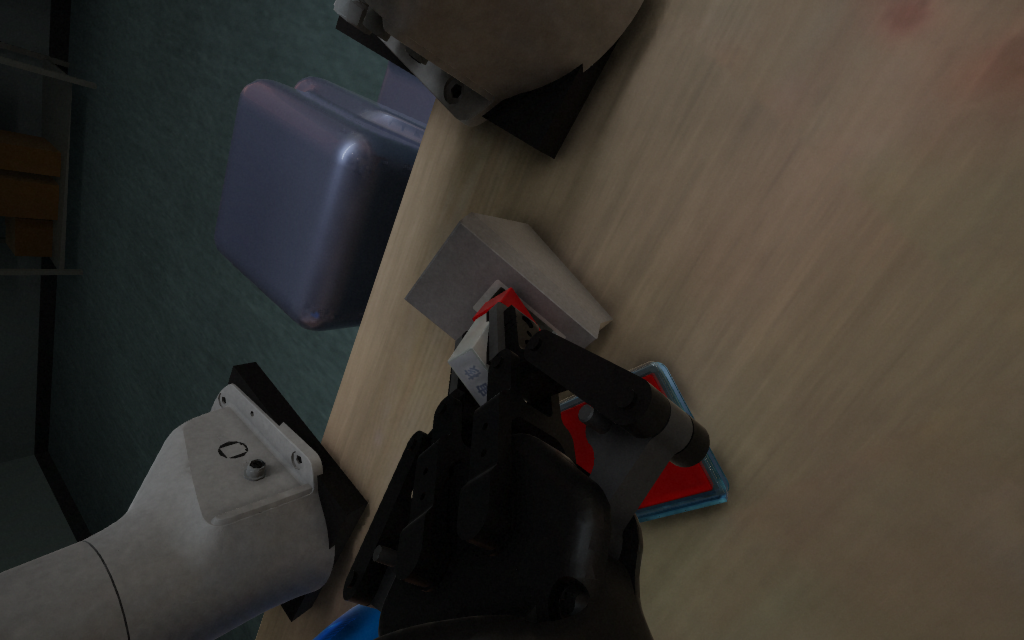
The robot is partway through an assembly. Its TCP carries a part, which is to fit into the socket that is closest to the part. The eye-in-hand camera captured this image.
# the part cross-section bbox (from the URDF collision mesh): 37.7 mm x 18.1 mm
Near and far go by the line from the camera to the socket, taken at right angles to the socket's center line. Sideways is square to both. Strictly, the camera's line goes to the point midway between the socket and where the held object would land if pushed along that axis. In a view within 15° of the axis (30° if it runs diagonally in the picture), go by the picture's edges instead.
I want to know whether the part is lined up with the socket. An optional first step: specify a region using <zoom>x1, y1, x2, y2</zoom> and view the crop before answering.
<zoom>370, 230, 620, 480</zoom>
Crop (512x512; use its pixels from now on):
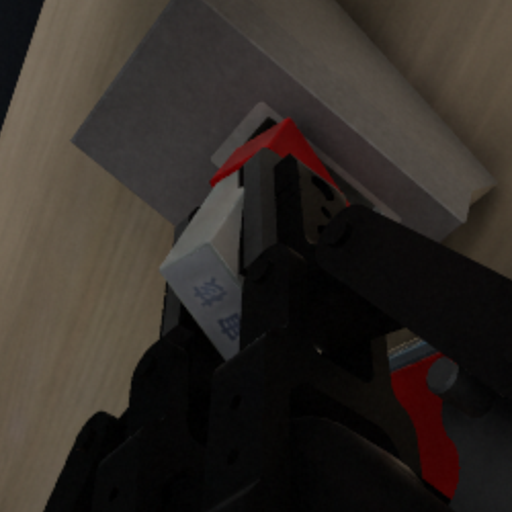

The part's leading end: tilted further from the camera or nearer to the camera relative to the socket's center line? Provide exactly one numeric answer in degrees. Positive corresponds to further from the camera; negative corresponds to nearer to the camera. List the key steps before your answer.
Leading end at (302, 193)
50 mm back along its center line: (252, 286)
If it were straight, that would be at (240, 310)
The difference has a component of 25.1 px nearer to the camera
At about 3.68 px/mm, that's 25.1 / 3.68 = 6.8 mm
Its tail end leans asin(6.8 / 50) = 8° that way, so its leading end points further from the camera
Answer: 8

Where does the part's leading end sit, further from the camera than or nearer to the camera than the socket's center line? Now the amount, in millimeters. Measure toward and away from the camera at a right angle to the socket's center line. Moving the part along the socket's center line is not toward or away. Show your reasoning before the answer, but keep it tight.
Leading end at (302, 193), socket at (304, 189)
Gap along the axis ≈ 5.1 mm
Pushed straight in, it lands at (307, 183)
Its miss has a component of 6.3 px nearer to the camera
Scale that way ≈ 3.2 px/mm
Offset = 6.3 / 3.2 = 2.0 mm
Answer: 2.0 mm nearer

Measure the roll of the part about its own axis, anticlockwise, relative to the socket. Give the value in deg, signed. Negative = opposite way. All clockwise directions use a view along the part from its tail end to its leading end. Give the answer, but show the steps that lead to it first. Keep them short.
Across its leading end, its midline runs from (261, 133) to (342, 251)
Matched to the socket, that would run from (247, 145) to (357, 240)
So it's rolled about 16° clockwise
Answer: -16

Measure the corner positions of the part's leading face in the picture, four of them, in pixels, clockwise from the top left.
(233, 150), (290, 115), (371, 236), (314, 266)

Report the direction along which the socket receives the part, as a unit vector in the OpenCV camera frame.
[0.27, -0.48, 0.84]

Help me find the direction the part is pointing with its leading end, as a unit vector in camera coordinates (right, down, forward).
[0.22, -0.37, 0.90]
